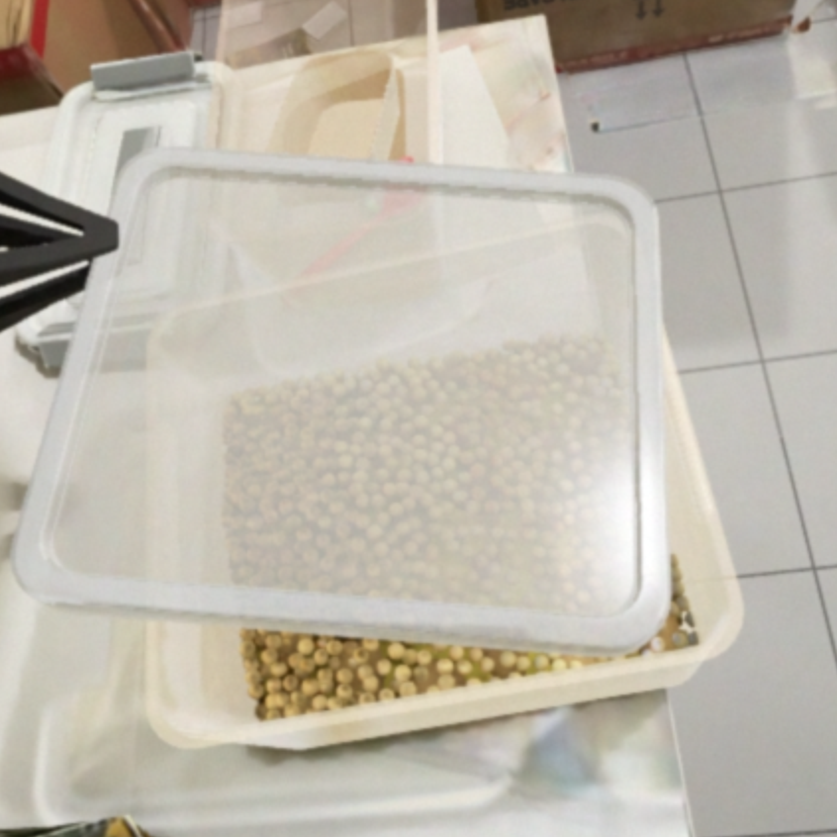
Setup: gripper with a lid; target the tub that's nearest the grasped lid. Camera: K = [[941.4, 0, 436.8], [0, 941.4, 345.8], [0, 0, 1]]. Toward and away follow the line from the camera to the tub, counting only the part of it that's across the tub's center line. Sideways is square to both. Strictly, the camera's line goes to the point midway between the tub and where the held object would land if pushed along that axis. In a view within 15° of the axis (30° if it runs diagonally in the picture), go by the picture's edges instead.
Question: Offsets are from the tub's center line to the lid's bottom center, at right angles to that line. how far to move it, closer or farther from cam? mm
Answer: closer, 29.5 mm

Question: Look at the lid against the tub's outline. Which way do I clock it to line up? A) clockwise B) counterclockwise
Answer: B

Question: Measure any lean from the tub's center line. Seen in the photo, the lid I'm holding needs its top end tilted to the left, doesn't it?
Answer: Yes
